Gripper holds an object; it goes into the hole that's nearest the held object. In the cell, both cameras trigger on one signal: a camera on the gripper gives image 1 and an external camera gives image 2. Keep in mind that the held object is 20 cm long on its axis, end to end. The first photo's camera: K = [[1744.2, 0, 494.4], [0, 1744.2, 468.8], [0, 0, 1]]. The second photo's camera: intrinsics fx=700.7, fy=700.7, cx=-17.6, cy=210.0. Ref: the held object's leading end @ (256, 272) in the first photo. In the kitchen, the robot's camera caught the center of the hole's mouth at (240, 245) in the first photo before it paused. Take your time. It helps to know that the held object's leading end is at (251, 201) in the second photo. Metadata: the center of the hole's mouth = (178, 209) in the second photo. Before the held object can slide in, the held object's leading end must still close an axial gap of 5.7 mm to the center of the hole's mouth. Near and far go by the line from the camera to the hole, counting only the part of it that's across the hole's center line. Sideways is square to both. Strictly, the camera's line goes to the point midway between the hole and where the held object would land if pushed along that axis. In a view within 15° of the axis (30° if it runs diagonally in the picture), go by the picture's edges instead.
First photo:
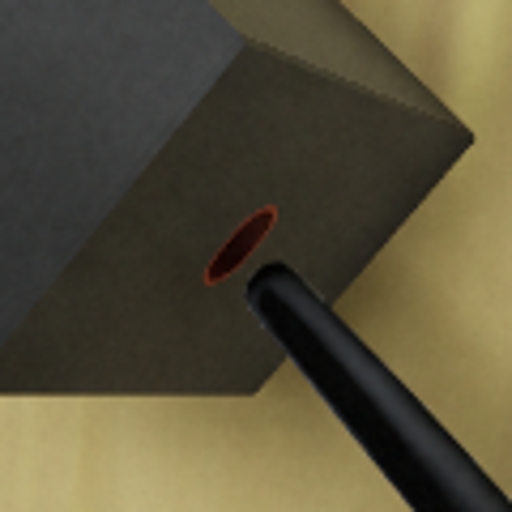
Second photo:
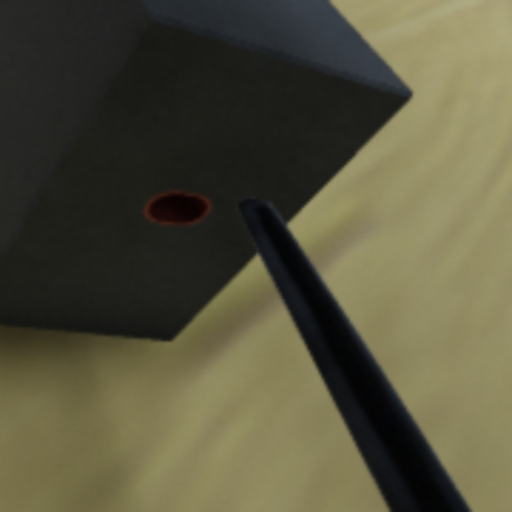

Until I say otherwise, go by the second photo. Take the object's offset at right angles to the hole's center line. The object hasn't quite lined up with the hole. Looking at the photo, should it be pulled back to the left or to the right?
It should be pulled back to the left.
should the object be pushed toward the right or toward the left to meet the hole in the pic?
toward the left
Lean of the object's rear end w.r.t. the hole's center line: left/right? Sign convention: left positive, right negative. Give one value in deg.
0
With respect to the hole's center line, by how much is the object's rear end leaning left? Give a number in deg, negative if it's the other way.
0
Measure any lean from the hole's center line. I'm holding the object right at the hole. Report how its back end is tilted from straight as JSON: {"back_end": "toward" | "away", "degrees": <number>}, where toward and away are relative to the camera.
{"back_end": "toward", "degrees": 3}
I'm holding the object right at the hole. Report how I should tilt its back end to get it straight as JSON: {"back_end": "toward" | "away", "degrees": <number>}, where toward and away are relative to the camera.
{"back_end": "away", "degrees": 3}
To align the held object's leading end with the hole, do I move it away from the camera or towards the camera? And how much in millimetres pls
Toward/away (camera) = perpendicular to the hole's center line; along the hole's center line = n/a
Away, 3.4 mm
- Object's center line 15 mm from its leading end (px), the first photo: (381, 419)
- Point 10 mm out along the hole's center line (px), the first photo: (323, 332)
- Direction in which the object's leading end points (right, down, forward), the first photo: [-0.63, -0.74, 0.22]
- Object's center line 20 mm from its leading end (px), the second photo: (346, 368)
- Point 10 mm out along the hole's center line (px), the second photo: (210, 278)
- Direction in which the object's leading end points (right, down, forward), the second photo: [-0.12, -0.70, 0.71]
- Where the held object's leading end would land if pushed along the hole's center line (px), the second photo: (229, 163)
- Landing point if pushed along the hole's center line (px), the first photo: (207, 220)
